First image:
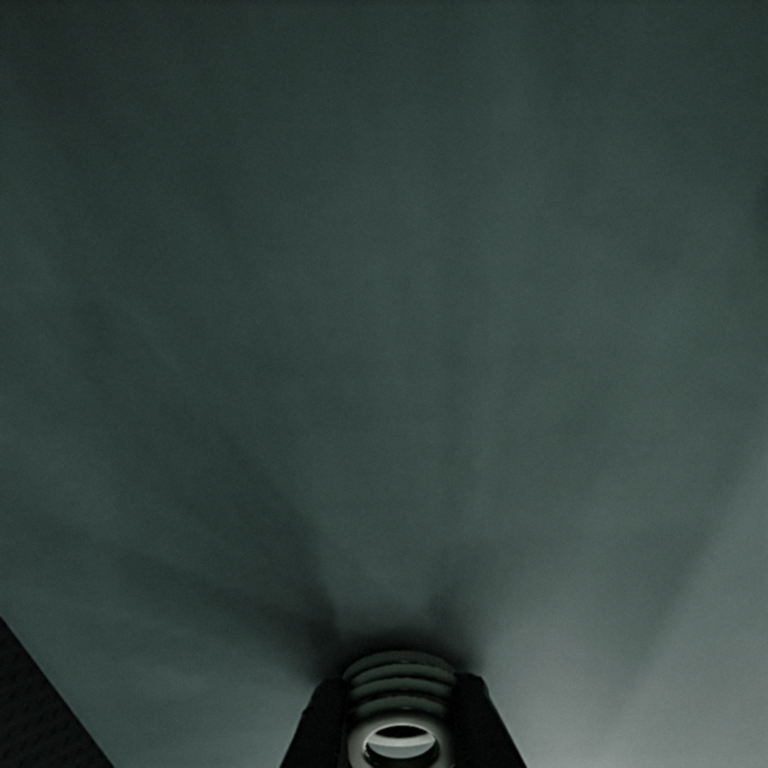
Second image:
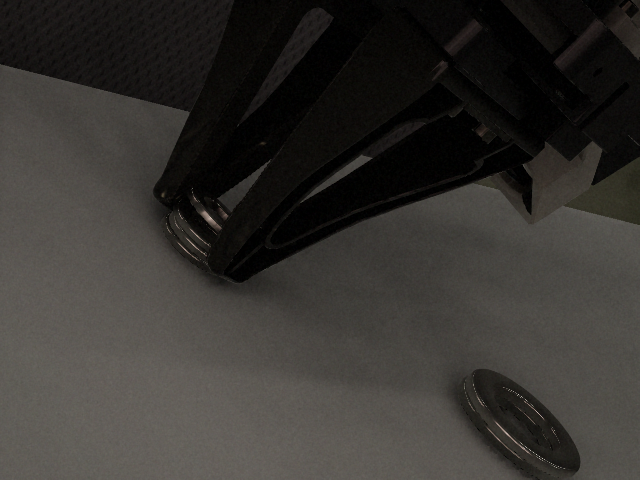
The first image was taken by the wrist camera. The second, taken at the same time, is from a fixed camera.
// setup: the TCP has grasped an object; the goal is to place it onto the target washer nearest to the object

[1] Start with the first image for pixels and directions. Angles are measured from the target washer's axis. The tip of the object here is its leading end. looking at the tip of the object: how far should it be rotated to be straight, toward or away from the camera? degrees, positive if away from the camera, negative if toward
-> -9.5°
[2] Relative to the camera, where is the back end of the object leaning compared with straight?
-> Toward the camera
